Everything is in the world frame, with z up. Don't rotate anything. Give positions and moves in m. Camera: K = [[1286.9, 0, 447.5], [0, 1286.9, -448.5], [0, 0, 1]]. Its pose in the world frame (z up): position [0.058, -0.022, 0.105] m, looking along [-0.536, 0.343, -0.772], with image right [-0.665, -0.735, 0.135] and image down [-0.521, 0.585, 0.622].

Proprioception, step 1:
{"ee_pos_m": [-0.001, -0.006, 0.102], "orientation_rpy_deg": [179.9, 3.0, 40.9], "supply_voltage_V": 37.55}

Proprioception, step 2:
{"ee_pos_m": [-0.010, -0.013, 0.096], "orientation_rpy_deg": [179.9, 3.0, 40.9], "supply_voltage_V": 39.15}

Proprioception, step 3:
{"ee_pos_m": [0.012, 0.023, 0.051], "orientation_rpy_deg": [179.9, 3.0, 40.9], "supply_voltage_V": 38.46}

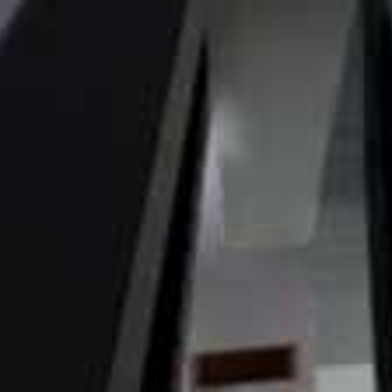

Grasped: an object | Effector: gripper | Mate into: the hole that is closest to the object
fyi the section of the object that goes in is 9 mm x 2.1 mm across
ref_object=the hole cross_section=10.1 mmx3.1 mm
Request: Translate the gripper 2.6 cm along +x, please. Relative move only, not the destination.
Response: [0.026, 0.000, 0.000]

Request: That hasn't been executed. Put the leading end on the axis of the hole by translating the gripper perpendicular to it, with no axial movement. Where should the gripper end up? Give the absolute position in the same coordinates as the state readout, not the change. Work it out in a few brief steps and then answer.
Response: Now at [0.012, 0.023, 0.051]
Move by [0.000, 0.000, -0.004]
x: 0.012 + 0.000 = 0.012
y: 0.023 + 0.000 = 0.023
z: 0.051 - 0.004 = 0.047
So: [0.012, 0.023, 0.047]
